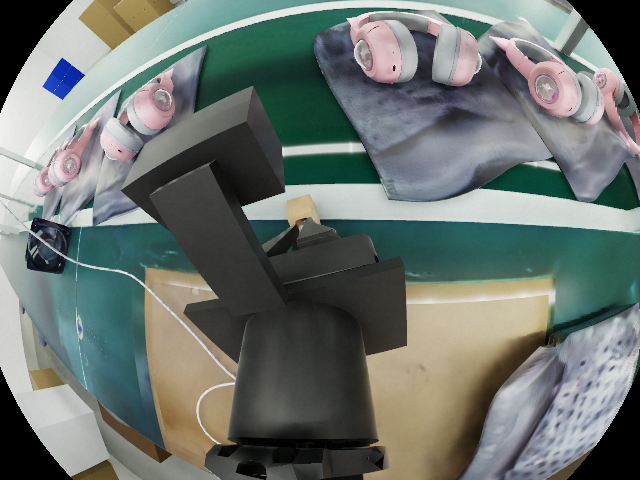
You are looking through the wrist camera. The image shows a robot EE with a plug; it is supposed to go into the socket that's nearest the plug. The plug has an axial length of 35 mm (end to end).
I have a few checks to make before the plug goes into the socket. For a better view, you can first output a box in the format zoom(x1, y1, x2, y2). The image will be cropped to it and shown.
zoom(270, 160, 370, 260)
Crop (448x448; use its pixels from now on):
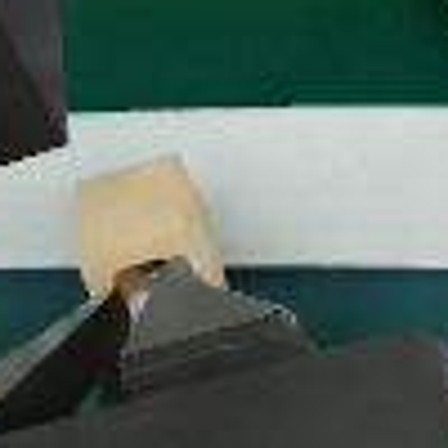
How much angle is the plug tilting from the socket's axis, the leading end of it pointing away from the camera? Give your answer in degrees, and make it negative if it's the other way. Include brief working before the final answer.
If it were straight, the plug would be seen about 40° from end-on
It's seen about 45° from end-on
Its rear end leans 45 - 40 = 5° farther from the camera, so its leading end points closer to the camera
Answer: -5
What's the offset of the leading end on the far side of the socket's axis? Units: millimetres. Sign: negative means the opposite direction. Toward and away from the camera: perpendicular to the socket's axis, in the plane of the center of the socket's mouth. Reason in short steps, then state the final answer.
Leading end at (158, 274), socket at (145, 277)
Gap along the axis ≈ 3.8 mm
Pushed straight in, it lands at (157, 262)
Its miss has a component of 14.0 px closer to the camera
Scale that way ≈ 3.94 px/mm
Offset = 14.0 / 3.94 = 3.6 mm
Answer: -3.6
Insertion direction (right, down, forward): [-0.11, -0.70, 0.71]
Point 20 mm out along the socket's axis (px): (151, 347)
